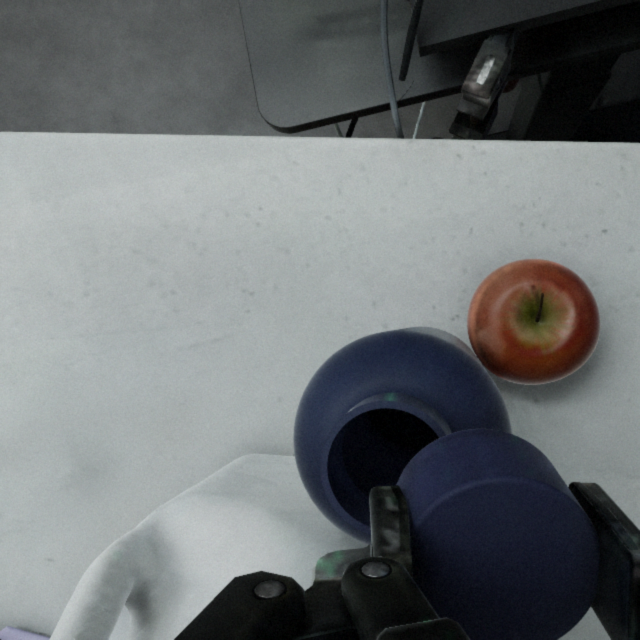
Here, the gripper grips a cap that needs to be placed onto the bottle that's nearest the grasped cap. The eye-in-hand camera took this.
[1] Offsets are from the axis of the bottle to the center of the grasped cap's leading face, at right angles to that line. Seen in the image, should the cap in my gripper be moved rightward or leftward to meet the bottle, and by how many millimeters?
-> Leftward, 23.0 mm

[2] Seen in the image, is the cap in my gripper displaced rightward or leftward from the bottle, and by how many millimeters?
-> Rightward, 23.0 mm

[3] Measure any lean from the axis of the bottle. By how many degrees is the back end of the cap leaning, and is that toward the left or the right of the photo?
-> 8°, toward the right.

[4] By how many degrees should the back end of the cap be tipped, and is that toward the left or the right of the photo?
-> 8°, toward the left.

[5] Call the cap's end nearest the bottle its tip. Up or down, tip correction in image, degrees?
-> Down 13°

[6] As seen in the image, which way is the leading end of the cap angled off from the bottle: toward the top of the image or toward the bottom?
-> top

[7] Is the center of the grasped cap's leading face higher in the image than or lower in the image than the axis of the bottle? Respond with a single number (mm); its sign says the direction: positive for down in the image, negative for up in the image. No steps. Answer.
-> 6.8

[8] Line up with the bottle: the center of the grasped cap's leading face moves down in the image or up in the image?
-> up

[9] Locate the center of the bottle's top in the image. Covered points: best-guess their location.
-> (387, 469)

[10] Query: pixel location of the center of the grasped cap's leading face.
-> (477, 507)

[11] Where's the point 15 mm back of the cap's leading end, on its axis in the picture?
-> (489, 539)

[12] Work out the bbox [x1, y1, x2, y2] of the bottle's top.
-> [320, 401, 456, 537]

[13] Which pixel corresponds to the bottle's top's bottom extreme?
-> (387, 538)

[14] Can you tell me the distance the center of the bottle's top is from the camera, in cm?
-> 18.7 cm

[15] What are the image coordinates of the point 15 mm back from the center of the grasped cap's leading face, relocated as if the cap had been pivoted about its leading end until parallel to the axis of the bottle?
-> (479, 525)

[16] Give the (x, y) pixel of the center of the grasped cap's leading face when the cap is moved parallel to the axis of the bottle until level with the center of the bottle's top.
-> (476, 499)
